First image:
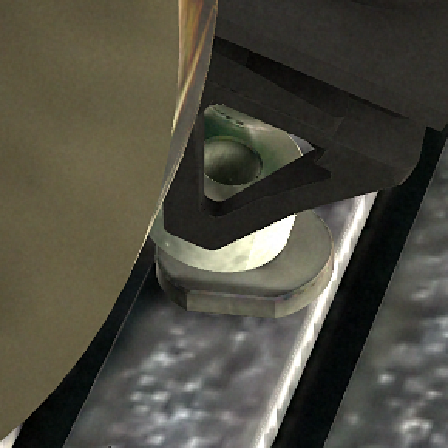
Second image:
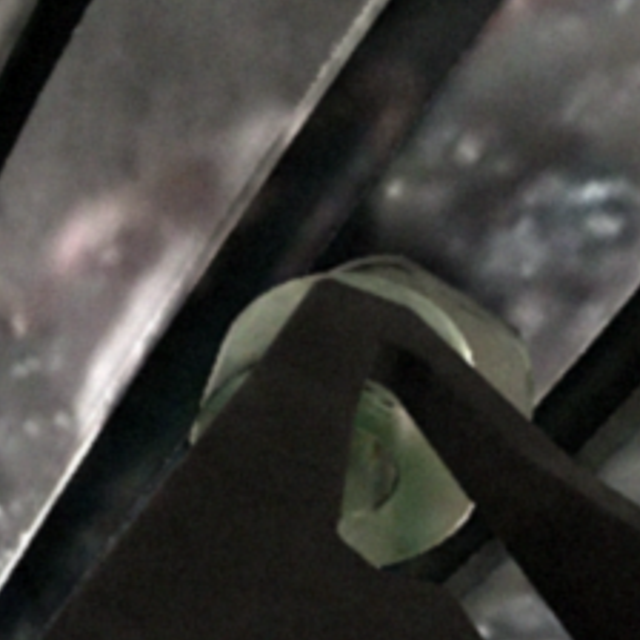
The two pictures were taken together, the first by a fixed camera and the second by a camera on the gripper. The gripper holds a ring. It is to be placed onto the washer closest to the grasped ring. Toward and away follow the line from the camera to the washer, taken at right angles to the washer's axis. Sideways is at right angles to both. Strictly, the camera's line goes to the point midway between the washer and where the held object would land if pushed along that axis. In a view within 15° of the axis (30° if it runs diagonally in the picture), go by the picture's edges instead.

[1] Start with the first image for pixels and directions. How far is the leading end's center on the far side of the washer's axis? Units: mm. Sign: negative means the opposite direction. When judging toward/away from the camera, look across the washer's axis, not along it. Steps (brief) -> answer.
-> The first image: leading end at (213, 214), washer at (244, 246)
The second image: leading end at (345, 385), washer at (394, 398)
Let g be the gap along the axis, d the offset away from the first image's camera, and s the offset to the right in the first image
s ≈ -7.5 mm
In the first image it looks 8.5 mm out along the axis: 0.78 g + 0.62 d = 8.5
In the second image it looks 1.3 mm out along the axis: 0.43 g - 0.9 d - 0.06 s = 1.3
Solving: g = 8.4 mm, d = 3.1 mm
=> 3.1
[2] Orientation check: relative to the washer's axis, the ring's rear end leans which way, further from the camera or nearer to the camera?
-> Nearer
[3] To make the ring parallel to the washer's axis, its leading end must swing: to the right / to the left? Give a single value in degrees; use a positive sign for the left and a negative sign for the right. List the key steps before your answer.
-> Leading end at (213, 214)
20 mm back along its center line: (228, 162)
If it were straight, that would be at (210, 152)
The difference has a component of 17.3 px to the right
At about 3.93 px/mm, that's 17.3 / 3.93 = 4.4 mm
Its rear end leans asin(4.4 / 20) = 13° that way, so its leading end points to the left
=> -13
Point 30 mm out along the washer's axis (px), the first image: (240, 153)
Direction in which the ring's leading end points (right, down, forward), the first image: [-0.19, 0.67, 0.71]
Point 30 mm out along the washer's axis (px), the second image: (353, 486)
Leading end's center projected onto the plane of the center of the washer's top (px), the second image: (357, 366)
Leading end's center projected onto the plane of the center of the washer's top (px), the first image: (215, 240)
